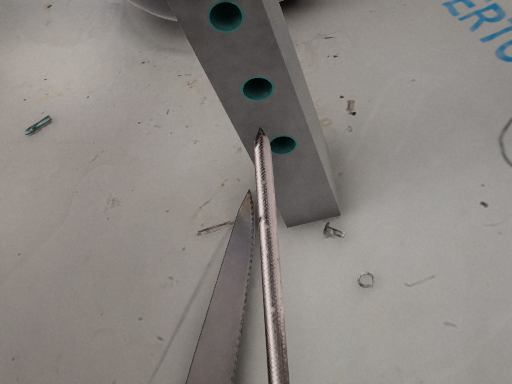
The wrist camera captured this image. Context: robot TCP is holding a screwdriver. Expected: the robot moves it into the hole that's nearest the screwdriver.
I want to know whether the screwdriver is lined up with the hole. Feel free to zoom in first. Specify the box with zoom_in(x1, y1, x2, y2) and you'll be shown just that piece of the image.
zoom_in(180, 40, 370, 230)
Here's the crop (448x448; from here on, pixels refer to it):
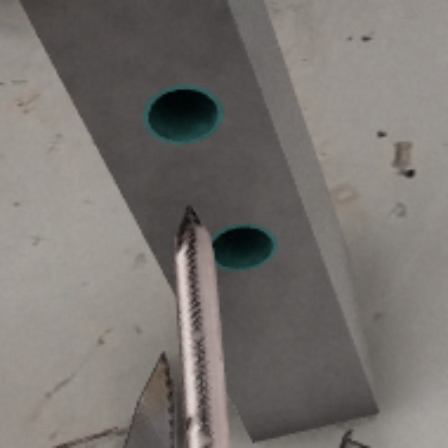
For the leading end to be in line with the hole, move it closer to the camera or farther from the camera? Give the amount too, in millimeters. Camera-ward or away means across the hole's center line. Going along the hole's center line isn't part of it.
Farther, 2.1 mm
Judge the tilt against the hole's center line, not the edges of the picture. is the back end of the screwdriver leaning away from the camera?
yes
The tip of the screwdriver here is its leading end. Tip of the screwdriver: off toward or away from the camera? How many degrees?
Toward, 13.3°
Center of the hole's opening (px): (183, 116)
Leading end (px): (190, 208)
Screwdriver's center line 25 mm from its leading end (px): (203, 409)
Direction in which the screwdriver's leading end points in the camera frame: [-0.05, -0.90, 0.43]
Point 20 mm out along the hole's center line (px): (191, 229)
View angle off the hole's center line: 39.8°
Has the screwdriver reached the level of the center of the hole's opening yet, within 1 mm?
No
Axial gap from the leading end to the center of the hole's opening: 18.6 mm
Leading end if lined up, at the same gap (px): (191, 221)
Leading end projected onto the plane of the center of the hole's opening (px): (182, 102)
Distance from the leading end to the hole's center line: 2.1 mm
